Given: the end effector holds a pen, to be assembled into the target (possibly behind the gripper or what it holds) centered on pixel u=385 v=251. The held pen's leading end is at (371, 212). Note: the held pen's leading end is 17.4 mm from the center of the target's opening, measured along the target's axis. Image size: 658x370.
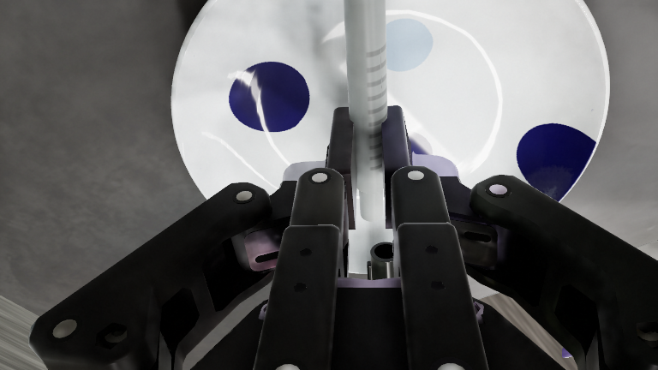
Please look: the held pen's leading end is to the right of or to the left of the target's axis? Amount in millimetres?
5.1 mm left

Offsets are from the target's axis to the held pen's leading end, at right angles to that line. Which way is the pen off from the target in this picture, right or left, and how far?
Left, 5.1 mm

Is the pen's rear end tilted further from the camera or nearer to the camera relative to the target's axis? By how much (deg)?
16 degrees nearer

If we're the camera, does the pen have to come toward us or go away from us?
toward us

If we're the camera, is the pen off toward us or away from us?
away from us
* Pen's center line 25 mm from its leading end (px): (370, 167)
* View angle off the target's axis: 50 degrees
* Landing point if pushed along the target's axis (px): (372, 248)
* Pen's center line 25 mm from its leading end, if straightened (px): (369, 155)
